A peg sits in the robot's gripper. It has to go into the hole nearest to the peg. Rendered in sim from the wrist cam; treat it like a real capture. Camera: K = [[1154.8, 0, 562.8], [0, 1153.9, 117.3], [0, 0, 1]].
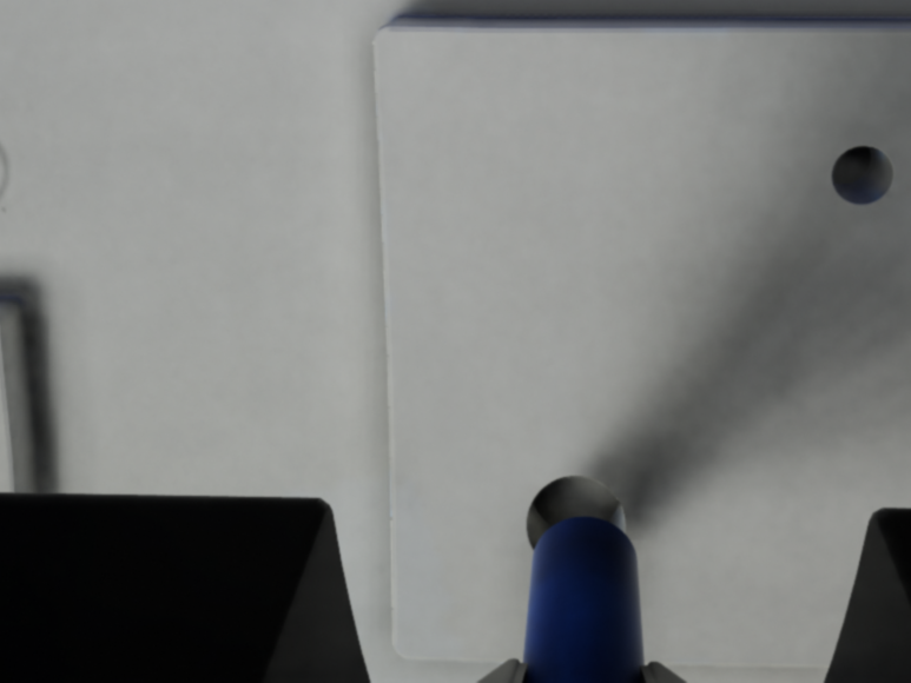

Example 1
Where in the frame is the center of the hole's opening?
(574, 525)
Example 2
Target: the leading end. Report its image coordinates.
(584, 561)
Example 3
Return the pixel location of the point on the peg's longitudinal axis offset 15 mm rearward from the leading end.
(584, 620)
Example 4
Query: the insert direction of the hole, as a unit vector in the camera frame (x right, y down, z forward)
[0.03, -0.17, 0.99]
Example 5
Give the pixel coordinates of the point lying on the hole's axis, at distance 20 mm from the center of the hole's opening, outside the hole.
(571, 597)
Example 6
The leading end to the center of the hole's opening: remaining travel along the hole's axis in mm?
10.2 mm
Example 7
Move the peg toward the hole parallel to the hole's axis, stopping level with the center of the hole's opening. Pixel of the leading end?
(585, 527)
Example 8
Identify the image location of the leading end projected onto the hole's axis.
(572, 560)
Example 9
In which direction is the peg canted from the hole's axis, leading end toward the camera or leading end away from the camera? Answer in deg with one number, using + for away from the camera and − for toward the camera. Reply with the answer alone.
0
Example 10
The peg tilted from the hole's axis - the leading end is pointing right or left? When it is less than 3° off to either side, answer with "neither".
neither
